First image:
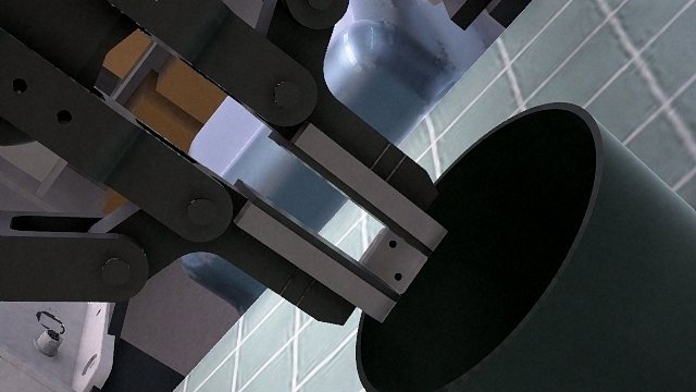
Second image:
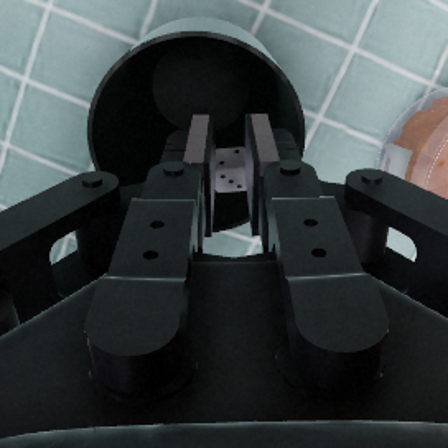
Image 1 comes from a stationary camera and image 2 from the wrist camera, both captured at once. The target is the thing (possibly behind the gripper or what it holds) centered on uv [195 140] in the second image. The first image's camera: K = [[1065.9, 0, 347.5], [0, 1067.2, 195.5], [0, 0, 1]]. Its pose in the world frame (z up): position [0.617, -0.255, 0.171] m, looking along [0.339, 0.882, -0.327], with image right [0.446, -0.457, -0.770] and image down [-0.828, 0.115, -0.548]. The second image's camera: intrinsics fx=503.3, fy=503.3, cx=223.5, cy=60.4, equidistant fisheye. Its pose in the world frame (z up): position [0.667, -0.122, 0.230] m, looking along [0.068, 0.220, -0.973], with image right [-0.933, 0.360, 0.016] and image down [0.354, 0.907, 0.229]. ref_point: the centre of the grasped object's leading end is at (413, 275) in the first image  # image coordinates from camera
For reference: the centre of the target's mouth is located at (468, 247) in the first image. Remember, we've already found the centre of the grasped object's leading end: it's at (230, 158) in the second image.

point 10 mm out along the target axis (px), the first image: (434, 222)
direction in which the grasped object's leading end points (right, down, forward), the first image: [0.81, 0.58, 0.03]
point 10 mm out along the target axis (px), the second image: (194, 152)
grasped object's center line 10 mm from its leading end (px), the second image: (231, 178)
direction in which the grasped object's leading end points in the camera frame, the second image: [-0.01, -0.51, 0.86]
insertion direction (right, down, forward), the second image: [-0.02, -0.23, 0.97]
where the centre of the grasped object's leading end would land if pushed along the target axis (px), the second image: (230, 152)
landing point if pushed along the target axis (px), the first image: (429, 286)
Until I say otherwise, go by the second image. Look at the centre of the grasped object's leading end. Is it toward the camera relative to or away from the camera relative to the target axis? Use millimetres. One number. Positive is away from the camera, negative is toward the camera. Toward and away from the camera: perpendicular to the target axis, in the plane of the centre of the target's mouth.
4.6
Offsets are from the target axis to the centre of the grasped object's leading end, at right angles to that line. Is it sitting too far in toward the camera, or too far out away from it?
Too far out away from it
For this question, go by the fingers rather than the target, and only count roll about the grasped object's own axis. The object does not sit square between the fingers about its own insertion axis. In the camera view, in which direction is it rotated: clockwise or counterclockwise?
Counterclockwise
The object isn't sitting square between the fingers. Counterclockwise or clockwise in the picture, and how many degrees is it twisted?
Counterclockwise, 4°
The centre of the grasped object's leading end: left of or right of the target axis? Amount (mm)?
12.0 mm right
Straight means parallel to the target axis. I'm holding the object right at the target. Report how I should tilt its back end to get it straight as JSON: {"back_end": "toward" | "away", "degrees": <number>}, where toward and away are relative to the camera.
{"back_end": "toward", "degrees": 17}
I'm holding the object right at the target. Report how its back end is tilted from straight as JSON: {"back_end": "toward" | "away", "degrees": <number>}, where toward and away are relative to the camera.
{"back_end": "away", "degrees": 17}
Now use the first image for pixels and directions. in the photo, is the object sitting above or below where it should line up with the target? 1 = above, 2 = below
2
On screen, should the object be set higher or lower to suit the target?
higher
